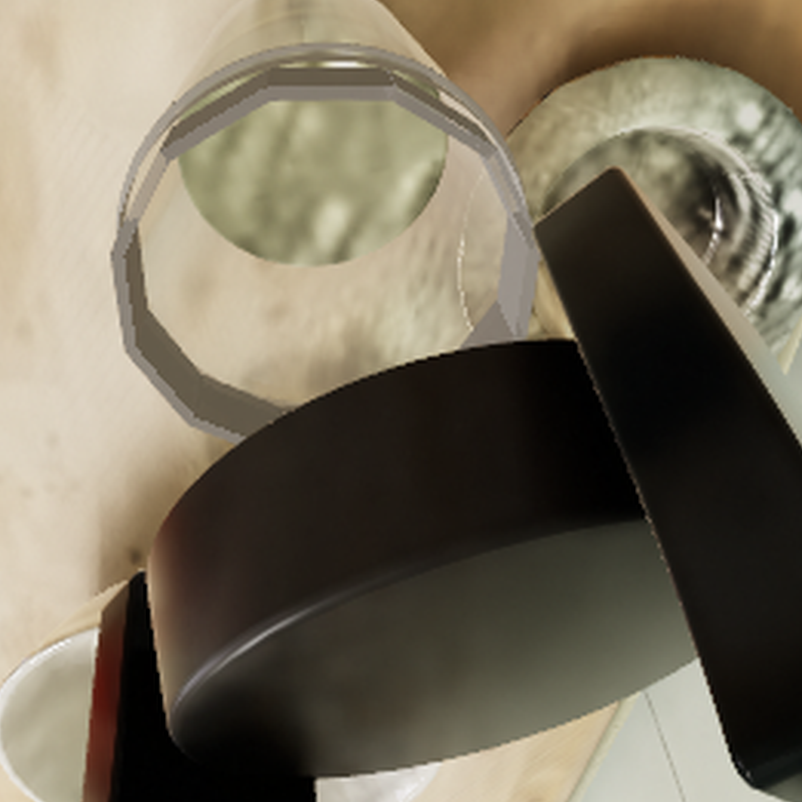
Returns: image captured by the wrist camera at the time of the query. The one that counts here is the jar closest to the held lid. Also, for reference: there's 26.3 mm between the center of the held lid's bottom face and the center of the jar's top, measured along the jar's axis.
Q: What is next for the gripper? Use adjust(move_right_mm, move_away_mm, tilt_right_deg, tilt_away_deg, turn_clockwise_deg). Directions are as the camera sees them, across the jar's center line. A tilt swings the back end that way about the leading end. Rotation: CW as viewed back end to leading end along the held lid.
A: adjust(-6.4, -11.9, -4, -18, 0)
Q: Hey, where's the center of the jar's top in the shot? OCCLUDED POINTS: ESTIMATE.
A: (327, 294)
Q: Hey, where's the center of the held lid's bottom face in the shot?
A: (451, 546)
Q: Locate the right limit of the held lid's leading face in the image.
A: (718, 471)
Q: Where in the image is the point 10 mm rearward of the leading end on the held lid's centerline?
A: (485, 654)
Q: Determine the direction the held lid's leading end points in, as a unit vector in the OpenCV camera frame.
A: [-0.25, -0.85, 0.46]
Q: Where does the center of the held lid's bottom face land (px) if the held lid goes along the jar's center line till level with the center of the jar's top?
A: (407, 377)
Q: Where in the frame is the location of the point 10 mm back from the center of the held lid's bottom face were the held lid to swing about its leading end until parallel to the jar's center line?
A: (474, 638)
